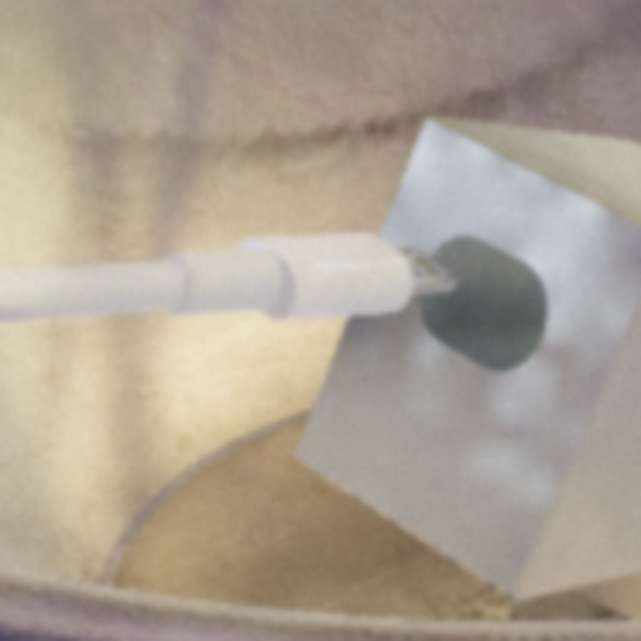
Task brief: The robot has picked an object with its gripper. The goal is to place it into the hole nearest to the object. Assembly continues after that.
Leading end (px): [437, 268]
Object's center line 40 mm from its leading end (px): [47, 285]
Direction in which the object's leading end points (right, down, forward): [0.77, -0.01, 0.63]
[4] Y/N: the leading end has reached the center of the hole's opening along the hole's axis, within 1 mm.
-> Yes
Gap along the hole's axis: 0.6 mm
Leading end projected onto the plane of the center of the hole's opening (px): [440, 268]
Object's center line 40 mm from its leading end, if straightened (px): [142, 263]
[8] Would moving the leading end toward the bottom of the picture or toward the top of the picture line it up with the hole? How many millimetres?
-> Down, 2.9 mm
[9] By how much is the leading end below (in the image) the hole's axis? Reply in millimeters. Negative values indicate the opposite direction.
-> -2.9
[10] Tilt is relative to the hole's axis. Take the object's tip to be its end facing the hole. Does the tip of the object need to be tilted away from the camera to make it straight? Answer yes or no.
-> yes
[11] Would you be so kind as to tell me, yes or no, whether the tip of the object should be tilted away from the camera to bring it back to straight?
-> Yes
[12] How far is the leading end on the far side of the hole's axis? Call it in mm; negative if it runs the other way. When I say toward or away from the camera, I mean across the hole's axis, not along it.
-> 4.1
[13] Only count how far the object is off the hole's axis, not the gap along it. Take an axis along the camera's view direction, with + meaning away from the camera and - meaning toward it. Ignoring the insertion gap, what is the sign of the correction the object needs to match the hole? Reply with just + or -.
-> -
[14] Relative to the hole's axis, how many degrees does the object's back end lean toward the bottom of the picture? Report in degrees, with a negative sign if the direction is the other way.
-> 2.4
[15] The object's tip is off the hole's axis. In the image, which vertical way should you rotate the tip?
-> Down
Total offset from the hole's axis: 5.1 mm
